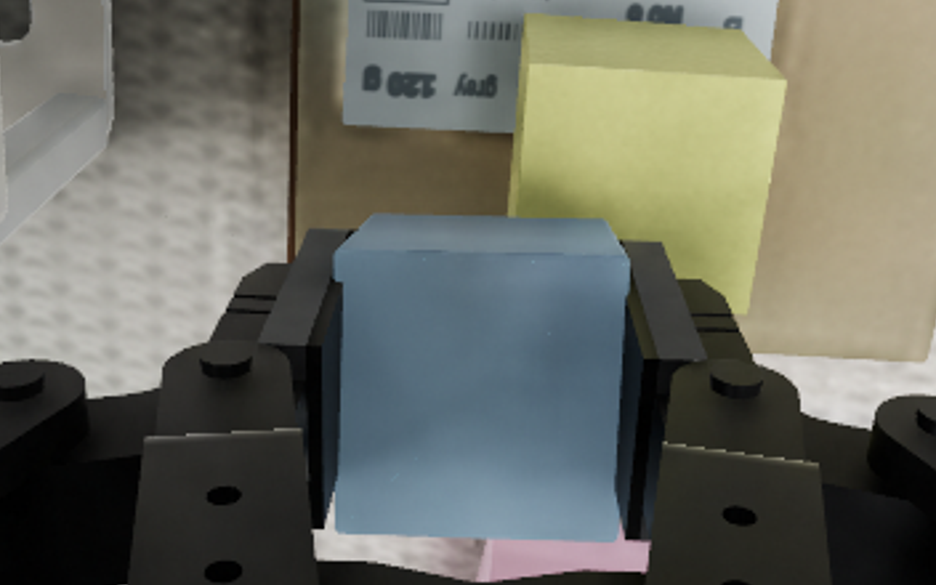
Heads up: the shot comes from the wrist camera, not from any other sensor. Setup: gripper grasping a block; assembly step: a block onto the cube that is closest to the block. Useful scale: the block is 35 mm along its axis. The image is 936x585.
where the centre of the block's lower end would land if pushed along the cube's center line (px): [487, 318]
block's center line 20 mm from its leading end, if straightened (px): [480, 401]
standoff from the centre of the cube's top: 5 mm
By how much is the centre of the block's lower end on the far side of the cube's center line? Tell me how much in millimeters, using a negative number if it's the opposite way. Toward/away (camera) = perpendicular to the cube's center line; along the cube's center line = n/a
18
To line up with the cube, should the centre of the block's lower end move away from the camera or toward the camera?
toward
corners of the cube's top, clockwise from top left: [526, 60], [789, 79], [748, 317], [506, 298]
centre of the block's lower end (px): [485, 334]
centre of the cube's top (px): [641, 193]
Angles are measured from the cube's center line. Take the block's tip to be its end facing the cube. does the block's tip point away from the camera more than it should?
yes
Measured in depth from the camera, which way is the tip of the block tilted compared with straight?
Away from the camera
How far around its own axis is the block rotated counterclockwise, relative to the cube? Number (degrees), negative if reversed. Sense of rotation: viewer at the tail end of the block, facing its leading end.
3
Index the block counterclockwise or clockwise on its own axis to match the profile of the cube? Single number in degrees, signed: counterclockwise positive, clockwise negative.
-3
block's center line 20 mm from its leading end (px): [482, 367]
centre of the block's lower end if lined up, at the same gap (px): [645, 206]
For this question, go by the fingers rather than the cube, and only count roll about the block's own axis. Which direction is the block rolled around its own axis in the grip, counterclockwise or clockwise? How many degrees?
1 deg counterclockwise
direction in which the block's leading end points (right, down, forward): [0.04, -0.17, 0.98]
